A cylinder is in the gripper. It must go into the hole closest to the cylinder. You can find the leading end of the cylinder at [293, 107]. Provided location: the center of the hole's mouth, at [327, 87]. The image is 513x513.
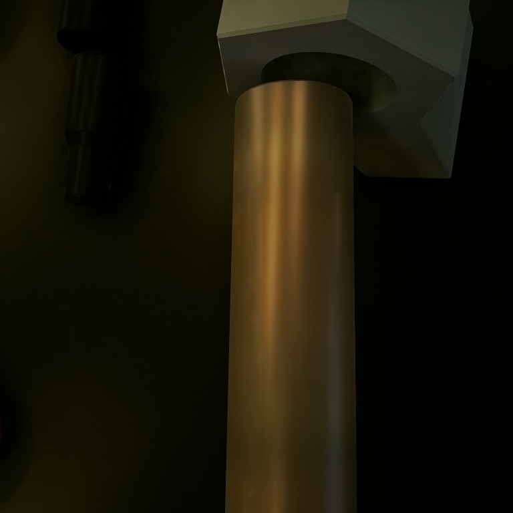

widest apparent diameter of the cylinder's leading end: 117 px
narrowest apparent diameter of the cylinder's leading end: 51 px
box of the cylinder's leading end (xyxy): [235, 78, 352, 129]
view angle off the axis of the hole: 65°
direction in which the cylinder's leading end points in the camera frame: [0.02, -0.99, 0.15]
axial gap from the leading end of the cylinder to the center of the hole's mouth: 3 mm
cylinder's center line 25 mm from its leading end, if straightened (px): [269, 236]
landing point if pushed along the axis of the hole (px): [296, 90]
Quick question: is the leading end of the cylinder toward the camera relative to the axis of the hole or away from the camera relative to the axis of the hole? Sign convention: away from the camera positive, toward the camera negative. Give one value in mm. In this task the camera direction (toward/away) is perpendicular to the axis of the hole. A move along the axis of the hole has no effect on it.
3
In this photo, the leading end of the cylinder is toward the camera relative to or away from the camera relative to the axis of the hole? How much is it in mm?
3 mm away
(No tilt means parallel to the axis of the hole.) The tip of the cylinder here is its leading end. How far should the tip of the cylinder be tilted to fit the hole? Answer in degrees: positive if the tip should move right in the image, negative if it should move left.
+10°
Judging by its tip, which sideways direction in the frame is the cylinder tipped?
Left
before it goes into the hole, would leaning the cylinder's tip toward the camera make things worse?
no
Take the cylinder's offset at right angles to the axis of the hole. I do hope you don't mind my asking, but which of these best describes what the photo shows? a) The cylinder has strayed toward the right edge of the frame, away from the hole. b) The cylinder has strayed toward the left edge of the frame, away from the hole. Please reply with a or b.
b
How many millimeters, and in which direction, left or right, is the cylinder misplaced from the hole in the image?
6 mm, left
